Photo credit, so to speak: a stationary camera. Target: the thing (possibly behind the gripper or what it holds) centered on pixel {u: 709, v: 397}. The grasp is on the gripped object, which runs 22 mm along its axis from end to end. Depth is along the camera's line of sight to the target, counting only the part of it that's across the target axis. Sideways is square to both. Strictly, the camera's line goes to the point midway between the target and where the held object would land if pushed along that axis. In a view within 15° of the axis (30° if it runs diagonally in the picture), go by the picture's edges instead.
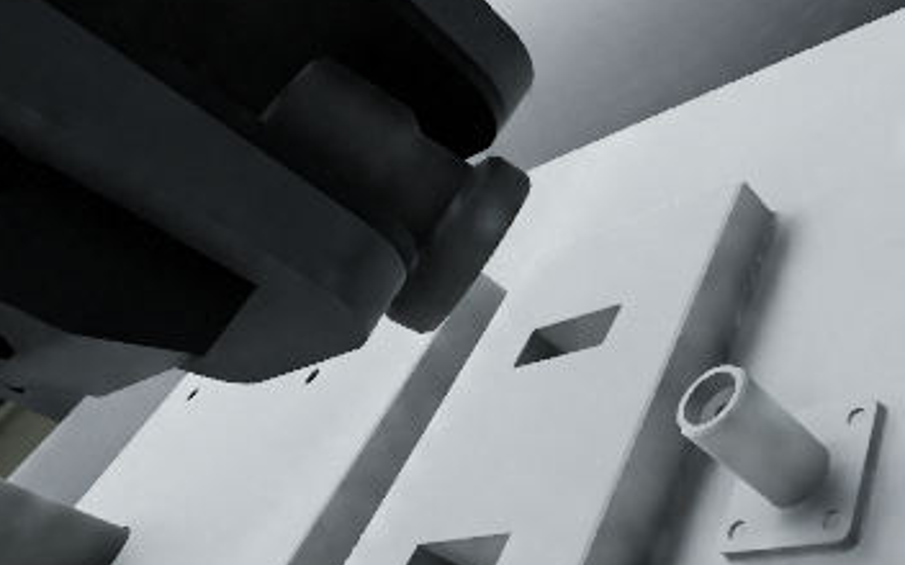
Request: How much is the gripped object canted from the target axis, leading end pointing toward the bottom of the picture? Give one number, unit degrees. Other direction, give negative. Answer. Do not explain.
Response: -11
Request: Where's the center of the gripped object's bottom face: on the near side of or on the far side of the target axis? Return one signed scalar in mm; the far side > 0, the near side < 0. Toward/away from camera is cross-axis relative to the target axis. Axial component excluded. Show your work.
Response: Leading end at (480, 255), target at (709, 397)
Gap along the axis ≈ 23.7 mm
Pushed straight on, it lands at (682, 418)
Its miss has a component of 6.0 px to the far side
Scale that way ≈ 5.76 px/mm
Offset = 6.0 / 5.76 = 1.0 mm
Final answer: 1.0
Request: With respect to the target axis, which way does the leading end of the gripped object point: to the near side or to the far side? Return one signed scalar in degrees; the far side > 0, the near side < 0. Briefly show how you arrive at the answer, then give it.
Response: If it were straight, the gripped object would be seen about 73° from end-on
It's seen about 85° from end-on
Its back end leans 85 - 73 = 12° to the far side, so its leading end points to the near side
Final answer: -12
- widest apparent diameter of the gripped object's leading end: 193 px
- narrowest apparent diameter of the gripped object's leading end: 19 px
